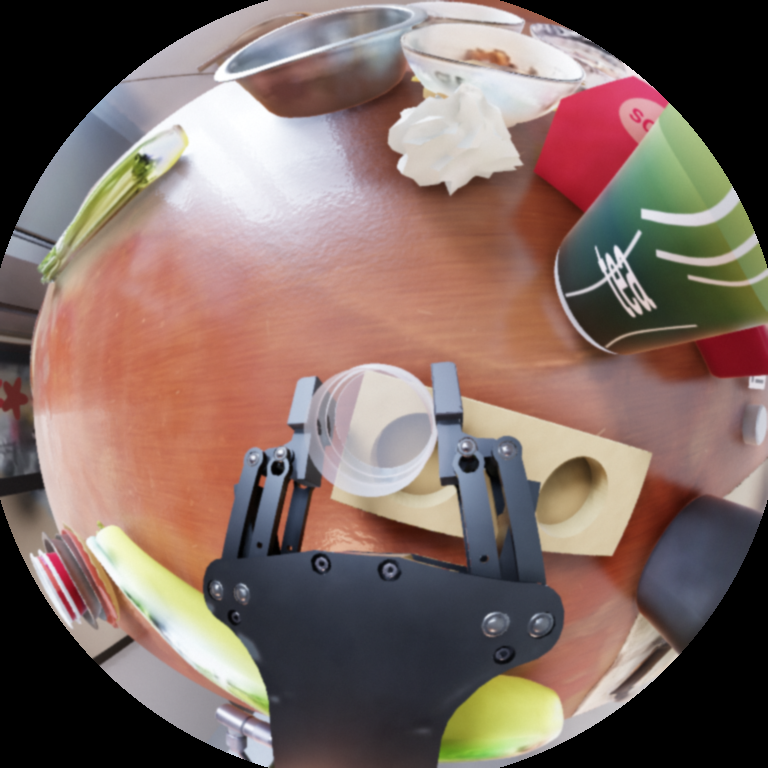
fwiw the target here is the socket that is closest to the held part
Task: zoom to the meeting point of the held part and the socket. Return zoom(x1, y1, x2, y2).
zoom(250, 260, 540, 550)
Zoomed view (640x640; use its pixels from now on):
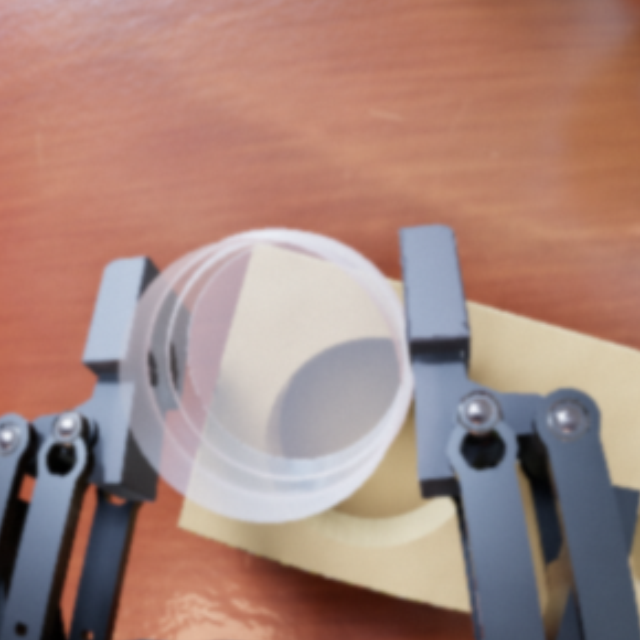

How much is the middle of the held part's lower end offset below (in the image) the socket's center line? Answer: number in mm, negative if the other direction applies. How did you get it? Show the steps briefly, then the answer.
Leading end at (293, 353), socket at (374, 446)
Gap along the axis ≈ 11.0 mm
Pushed straight in, it lands at (302, 347)
Its miss has a component of 99.1 px toward the top of the picture
Scale that way ≈ 5.74 px/mm
Offset = 99.1 / 5.74 = 17.3 mm
Answer: -17.3

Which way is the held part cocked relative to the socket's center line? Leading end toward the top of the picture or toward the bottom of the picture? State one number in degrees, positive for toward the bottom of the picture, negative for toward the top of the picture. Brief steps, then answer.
Leading end at (293, 353)
20 mm back along its center line: (260, 379)
If it were straight, that would be at (269, 368)
The difference has a component of 11.0 px toward the bottom of the picture
At about 8.16 px/mm, that's 11.0 / 8.16 = 1.3 mm
Its tail end leans asin(1.3 / 20) = 4° that way, so its leading end points toward the top of the picture
Answer: -4

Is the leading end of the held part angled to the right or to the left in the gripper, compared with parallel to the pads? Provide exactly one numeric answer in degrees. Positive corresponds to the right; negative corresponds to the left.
-1
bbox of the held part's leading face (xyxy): [187, 239, 407, 460]
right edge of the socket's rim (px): (484, 446)
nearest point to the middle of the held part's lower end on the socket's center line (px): (373, 464)
